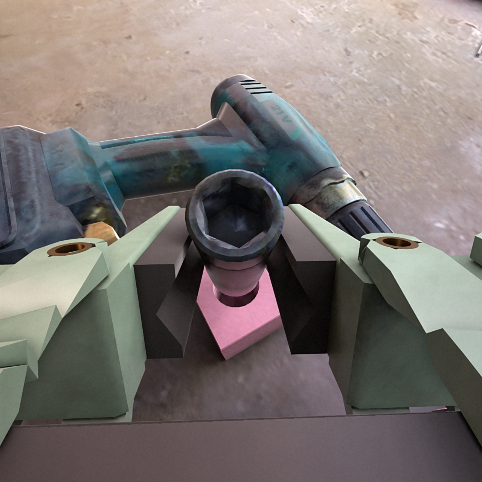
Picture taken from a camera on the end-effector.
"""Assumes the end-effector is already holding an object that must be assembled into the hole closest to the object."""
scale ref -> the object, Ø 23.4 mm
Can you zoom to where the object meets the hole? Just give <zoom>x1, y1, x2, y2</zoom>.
<zoom>130, 110, 430, 410</zoom>
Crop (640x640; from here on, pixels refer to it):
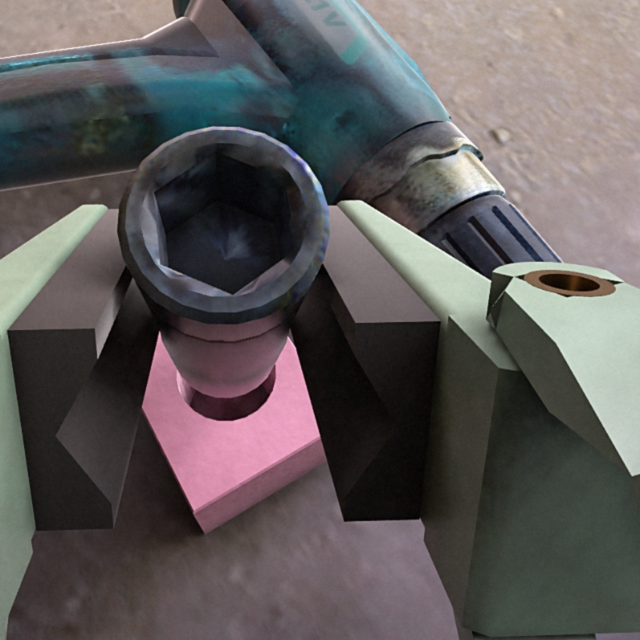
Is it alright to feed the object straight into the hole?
No. Tilt the object's back end 13 degrees away from the camera, pivoting on its bottom. Then push it straight in.
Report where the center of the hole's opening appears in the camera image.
(226, 372)
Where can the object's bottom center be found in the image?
(224, 345)
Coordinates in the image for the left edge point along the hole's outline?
(176, 378)
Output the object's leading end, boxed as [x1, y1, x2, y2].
[171, 294, 277, 398]
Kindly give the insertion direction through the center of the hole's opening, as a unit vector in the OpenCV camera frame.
[0.03, 0.49, 0.87]
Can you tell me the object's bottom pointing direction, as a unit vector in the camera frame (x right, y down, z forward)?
[-0.02, 0.28, 0.96]
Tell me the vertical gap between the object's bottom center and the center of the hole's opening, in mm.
16.6 mm
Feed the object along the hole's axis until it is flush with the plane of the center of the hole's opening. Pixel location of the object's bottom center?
(227, 371)
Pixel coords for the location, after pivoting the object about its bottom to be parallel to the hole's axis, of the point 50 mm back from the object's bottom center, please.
(209, 212)
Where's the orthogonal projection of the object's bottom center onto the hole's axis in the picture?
(222, 345)
